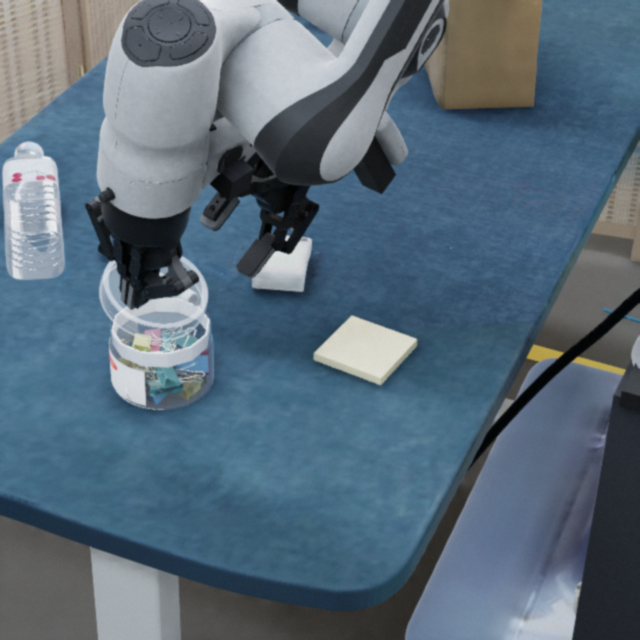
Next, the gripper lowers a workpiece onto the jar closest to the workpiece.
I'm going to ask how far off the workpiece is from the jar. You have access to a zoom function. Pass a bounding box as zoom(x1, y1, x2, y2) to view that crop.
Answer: zoom(40, 180, 260, 400)
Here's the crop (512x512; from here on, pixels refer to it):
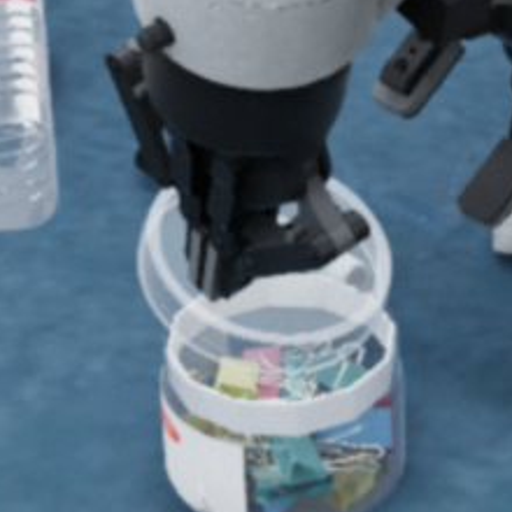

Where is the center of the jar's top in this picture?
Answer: (281, 337)

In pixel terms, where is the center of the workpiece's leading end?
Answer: (260, 277)

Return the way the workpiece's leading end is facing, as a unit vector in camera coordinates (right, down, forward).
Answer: [-0.28, 0.62, 0.73]

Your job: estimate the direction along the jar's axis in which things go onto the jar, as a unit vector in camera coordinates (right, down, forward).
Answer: [-0.02, 0.81, 0.58]

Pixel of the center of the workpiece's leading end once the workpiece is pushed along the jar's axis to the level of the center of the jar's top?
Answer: (263, 324)

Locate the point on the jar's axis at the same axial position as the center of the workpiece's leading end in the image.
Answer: (278, 289)

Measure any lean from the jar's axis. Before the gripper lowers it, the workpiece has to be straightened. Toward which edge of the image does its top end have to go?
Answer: Left

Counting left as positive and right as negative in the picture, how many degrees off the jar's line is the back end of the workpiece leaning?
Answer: -14°

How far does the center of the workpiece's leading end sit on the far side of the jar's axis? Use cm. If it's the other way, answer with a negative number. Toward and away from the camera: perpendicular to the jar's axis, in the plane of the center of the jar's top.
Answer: +0.94

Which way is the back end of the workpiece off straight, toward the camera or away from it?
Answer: Toward the camera, by 15°.

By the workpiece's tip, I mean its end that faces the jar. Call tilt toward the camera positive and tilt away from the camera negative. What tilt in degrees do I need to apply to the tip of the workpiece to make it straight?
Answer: +15°

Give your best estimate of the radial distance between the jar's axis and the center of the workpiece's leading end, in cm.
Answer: 1.17 cm
